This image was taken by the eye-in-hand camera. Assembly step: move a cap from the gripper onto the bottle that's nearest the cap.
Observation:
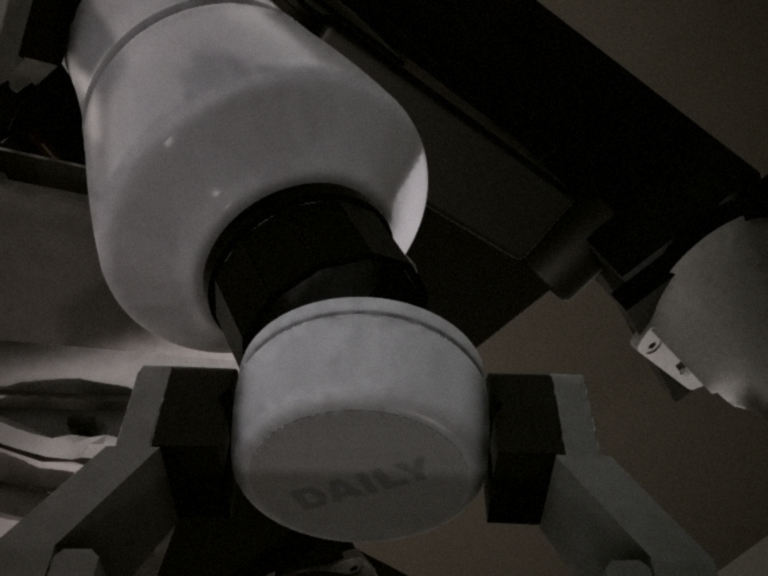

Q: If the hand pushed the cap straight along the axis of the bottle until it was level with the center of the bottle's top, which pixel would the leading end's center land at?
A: (339, 343)
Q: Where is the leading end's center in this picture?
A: (362, 384)
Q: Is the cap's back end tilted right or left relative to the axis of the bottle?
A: left
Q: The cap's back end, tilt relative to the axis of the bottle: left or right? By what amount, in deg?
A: 24 deg left
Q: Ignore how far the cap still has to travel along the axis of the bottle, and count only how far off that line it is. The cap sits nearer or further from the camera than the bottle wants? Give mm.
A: Further, 2.3 mm.
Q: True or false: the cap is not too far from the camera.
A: False
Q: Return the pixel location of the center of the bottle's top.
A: (338, 334)
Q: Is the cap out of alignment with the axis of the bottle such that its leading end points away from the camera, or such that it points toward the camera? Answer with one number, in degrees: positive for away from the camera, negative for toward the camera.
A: 10
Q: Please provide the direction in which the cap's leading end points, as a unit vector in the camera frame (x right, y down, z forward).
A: [0.01, -0.68, 0.74]
